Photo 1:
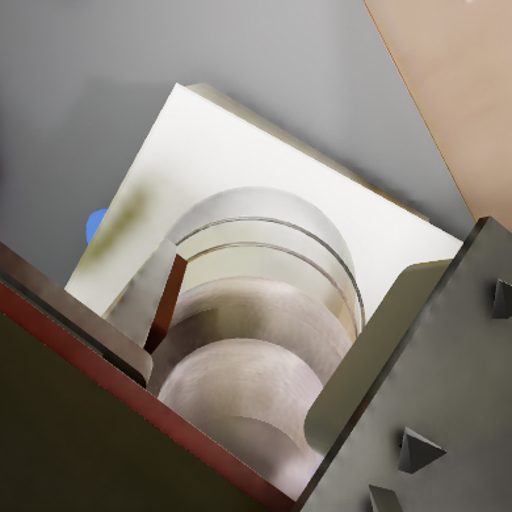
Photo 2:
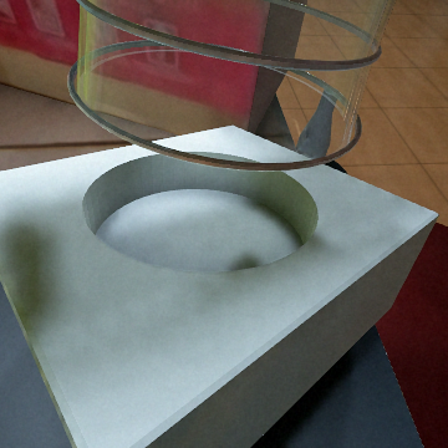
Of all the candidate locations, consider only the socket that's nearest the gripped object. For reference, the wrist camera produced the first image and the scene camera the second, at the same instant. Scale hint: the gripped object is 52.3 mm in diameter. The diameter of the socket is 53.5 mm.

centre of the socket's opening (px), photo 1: (253, 289)
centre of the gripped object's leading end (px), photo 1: (250, 324)
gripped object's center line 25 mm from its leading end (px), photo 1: (247, 370)
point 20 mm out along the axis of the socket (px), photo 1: (260, 306)
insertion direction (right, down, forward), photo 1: [-0.06, -0.09, 0.99]
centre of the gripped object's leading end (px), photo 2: (220, 95)
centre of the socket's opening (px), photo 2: (203, 194)
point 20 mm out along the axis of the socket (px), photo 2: (207, 108)
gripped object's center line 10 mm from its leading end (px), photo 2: (230, 36)
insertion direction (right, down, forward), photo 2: [-0.08, 0.83, 0.56]
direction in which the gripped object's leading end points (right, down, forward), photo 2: [-0.16, 0.73, 0.67]
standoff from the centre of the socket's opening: 23.6 mm
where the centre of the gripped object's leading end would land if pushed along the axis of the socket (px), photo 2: (213, 203)
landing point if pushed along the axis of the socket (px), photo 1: (243, 303)
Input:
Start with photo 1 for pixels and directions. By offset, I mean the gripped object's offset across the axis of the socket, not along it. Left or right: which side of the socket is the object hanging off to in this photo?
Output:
left
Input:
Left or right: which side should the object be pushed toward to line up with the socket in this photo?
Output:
right
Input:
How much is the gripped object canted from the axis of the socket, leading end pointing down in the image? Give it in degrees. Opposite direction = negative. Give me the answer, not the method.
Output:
-8
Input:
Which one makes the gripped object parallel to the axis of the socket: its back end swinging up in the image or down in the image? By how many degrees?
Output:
up, 8°
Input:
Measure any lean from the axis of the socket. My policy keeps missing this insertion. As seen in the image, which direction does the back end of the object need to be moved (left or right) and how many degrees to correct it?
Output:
Right, 6 degrees
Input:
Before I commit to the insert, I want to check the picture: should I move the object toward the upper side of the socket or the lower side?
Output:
Move it toward the upper side in the picture.
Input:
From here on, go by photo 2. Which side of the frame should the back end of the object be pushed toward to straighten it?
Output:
Left
